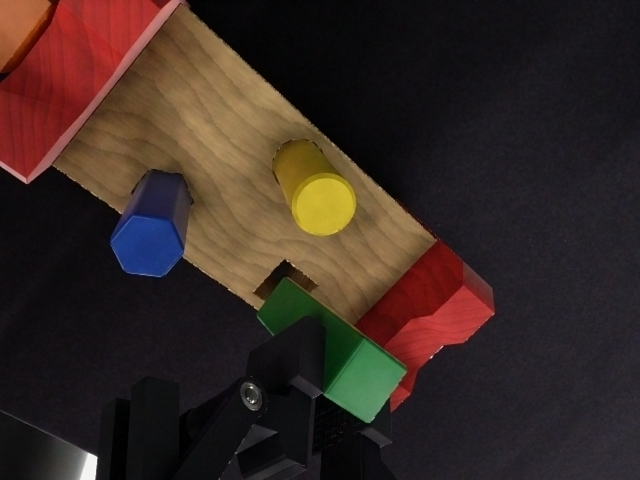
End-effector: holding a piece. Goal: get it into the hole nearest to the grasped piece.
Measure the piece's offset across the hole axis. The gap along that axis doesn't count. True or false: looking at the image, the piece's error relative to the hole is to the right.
False

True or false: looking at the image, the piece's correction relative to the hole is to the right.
True

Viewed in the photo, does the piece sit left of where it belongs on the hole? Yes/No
Yes

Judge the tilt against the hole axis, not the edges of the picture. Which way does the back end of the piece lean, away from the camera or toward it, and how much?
Toward the camera, 8 degrees.

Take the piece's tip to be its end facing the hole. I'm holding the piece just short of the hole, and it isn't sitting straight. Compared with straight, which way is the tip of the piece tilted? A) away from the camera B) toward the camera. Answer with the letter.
A

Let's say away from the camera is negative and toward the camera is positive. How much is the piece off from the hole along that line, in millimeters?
+2.1 mm

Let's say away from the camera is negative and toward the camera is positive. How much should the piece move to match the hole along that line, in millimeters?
-2.1 mm

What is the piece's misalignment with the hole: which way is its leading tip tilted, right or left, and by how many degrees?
Left, 14 degrees

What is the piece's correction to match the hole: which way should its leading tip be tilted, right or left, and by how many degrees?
Right, 14 degrees
